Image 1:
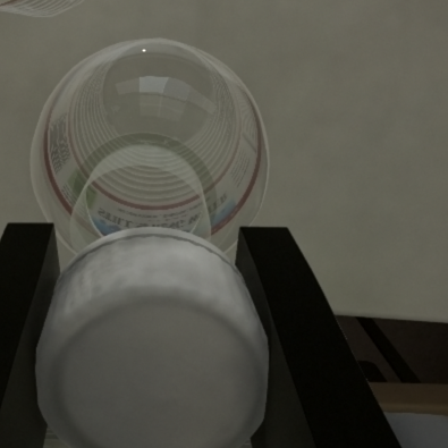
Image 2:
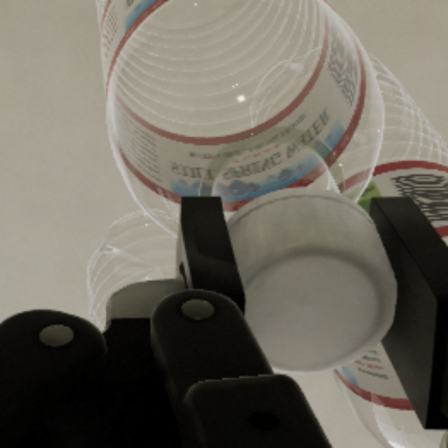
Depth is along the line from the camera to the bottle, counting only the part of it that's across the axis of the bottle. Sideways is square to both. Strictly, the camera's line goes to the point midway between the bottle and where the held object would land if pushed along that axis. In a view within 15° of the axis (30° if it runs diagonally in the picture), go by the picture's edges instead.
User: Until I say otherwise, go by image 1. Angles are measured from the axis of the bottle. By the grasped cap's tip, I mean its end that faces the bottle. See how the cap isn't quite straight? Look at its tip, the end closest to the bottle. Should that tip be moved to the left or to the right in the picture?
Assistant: Right
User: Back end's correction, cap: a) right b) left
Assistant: b
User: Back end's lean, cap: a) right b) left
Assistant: a
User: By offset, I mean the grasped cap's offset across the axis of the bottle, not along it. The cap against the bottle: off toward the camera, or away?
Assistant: away
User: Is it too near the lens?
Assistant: No
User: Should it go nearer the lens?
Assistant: Yes
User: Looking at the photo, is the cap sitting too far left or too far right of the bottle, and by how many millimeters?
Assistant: Too far right, 2.7 mm
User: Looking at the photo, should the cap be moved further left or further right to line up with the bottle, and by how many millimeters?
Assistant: Further left, 2.7 mm
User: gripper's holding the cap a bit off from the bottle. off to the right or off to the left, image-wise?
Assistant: to the right
